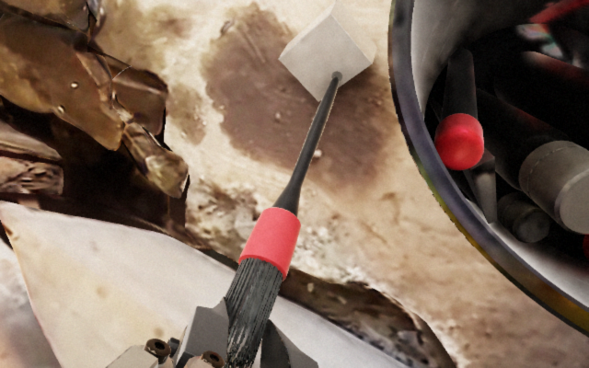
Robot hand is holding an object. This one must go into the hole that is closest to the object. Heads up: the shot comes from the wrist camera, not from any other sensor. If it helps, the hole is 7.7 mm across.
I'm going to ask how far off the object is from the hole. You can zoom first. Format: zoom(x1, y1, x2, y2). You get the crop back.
zoom(270, 40, 370, 140)
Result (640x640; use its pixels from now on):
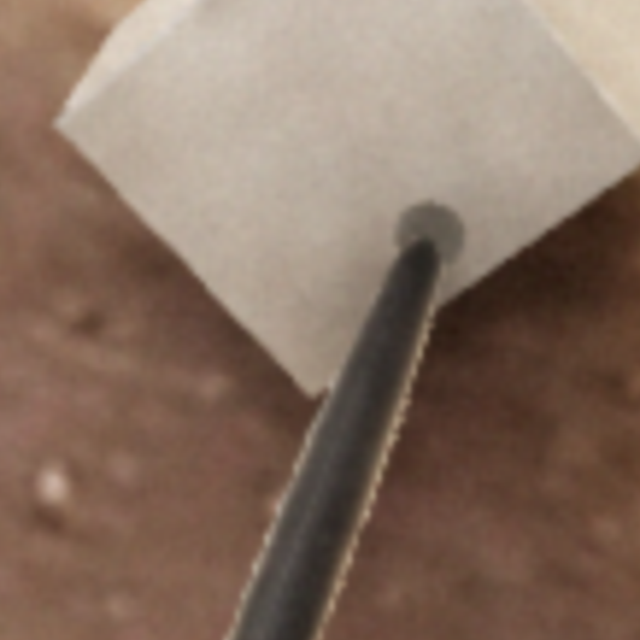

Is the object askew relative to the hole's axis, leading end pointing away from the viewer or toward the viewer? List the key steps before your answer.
Leading end at [424, 250]
50 mm back along its center line: [309, 546]
If it were straight, that would be at [321, 517]
The difference has a component of 32.3 px away from the viewer
At about 8.77 px/mm, that's 32.3 / 8.77 = 3.7 mm
Its rear end leans asin(3.7 / 50) = 4° that way, so its leading end points toward the viewer
Answer: Toward

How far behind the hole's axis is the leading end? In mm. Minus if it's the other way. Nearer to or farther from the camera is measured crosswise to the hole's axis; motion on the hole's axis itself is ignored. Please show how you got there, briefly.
Leading end at [424, 250], hole at [430, 235]
Gap along the axis ≈ 0.2 mm
Pushed straight in, it lands at [424, 249]
Its miss has a component of 14.9 px away from the viewer
Scale that way ≈ 8.54 px/mm
Offset = 14.9 / 8.54 = 1.7 mm
Answer: 1.7
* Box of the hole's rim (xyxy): [394, 201, 466, 269]
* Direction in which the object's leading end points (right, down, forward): [0.28, -0.72, 0.63]
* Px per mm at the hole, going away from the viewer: 8.6
